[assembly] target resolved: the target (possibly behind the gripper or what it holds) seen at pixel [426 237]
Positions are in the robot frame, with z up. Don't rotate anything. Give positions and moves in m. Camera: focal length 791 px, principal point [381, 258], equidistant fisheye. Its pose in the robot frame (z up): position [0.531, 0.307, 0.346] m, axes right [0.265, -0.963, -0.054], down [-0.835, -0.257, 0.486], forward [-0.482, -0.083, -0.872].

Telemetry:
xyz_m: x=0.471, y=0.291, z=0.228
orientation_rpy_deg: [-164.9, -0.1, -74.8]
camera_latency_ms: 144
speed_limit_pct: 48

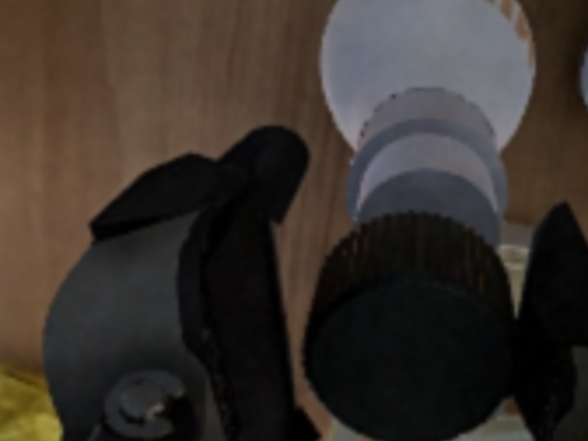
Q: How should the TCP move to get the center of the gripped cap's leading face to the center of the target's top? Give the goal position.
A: x=0.474, y=0.290, z=0.212
